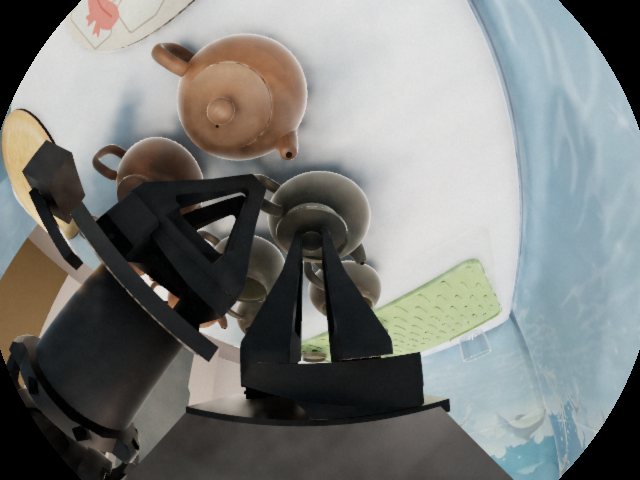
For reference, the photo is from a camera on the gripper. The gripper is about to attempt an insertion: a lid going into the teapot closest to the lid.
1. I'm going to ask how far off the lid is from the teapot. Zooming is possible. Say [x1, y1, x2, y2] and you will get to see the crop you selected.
[250, 140, 410, 300]
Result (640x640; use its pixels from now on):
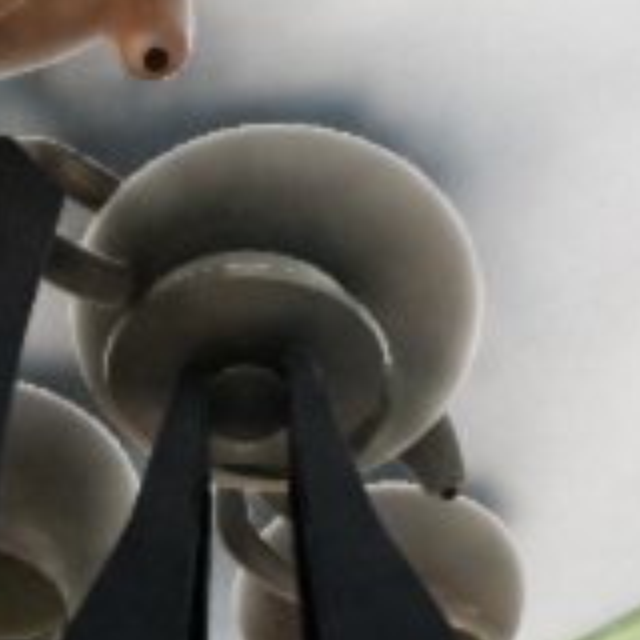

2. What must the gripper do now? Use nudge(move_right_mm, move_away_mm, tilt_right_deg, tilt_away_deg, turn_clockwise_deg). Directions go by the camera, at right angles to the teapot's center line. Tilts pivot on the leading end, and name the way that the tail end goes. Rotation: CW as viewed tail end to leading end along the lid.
nudge(5.1, 20.0, 0, -5, 0)
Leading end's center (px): (246, 332)
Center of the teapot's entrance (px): (277, 405)
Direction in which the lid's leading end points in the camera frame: [-0.03, -0.76, 0.65]
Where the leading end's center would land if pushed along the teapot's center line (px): (246, 320)
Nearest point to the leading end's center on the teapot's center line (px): (278, 417)
